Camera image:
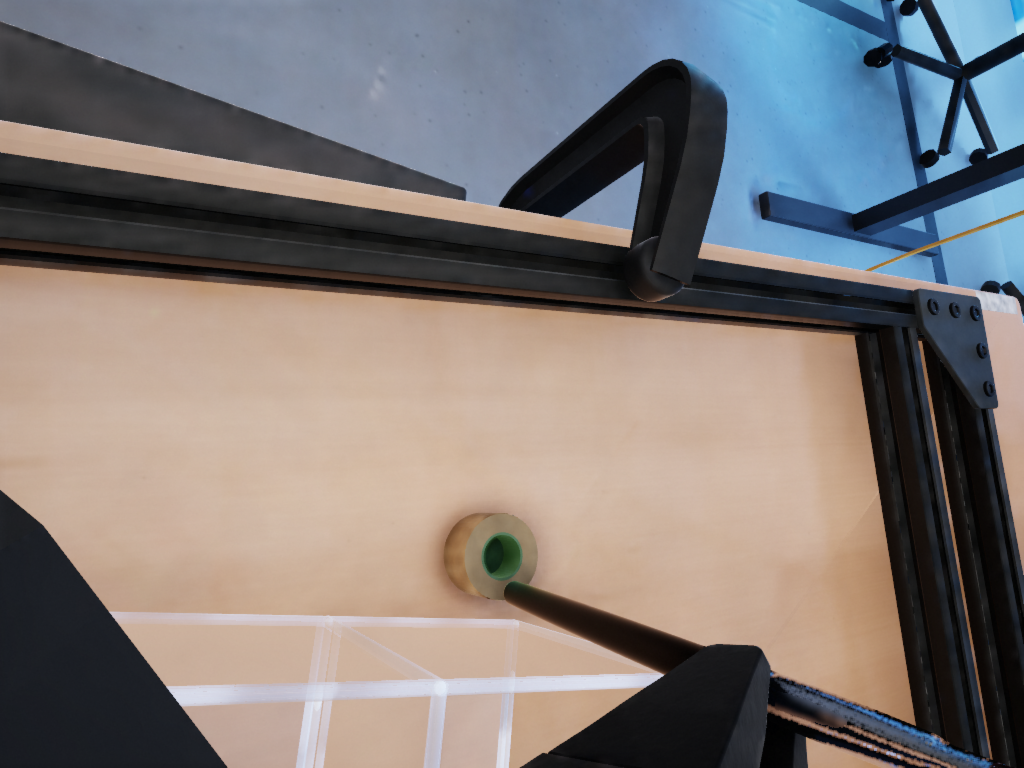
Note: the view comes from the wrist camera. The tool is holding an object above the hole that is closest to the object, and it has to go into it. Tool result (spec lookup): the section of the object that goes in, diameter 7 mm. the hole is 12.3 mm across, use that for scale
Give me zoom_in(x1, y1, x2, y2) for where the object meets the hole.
zoom_in(410, 500, 610, 700)
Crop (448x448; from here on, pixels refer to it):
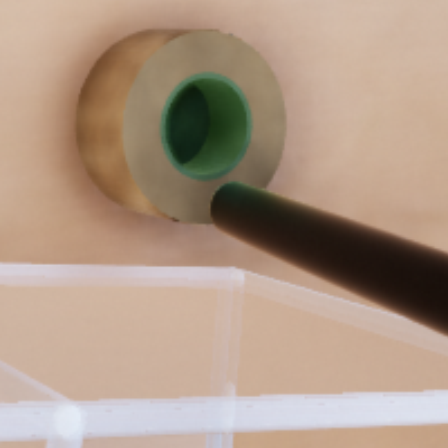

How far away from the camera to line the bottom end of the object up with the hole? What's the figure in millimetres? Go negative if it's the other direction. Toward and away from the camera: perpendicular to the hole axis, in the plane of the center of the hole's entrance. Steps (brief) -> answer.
Leading end at (226,205), hole at (206,126)
Gap along the axis ≈ 1.7 mm
Pushed straight in, it lands at (220,204)
Its miss has a component of 26.0 px farther from the camera
Scale that way ≈ 6.67 px/mm
Offset = 26.0 / 6.67 = 3.9 mm
Answer: -3.9

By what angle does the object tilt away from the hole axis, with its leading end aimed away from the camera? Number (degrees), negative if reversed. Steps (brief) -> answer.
Leading end at (226,205)
30 mm back along its center line: (353,257)
If it were straight, that would be at (358,234)
The difference has a component of 0.8 px closer to the camera
At about 7.41 px/mm, that's 0.8 / 7.41 = 0.1 mm
Its tail end leans asin(0.1 / 30) = 0° that way
Answer: 0

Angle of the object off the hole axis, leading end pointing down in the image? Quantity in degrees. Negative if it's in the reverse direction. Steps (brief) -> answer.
Leading end at (226,205)
30 mm back along its center line: (353,257)
If it were straight, that would be at (358,234)
The difference has a component of 23.7 px down in the image
At about 9.43 px/mm, that's 23.7 / 9.43 = 2.5 mm
Its tail end leans asin(2.5 / 30) = 5° that way, so its leading end points up in the image
Answer: -5

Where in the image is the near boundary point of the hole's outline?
(165,118)

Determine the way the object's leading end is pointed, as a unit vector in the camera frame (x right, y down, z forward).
[-0.47, 0.09, 0.88]

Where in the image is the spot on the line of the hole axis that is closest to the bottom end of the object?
(213,126)
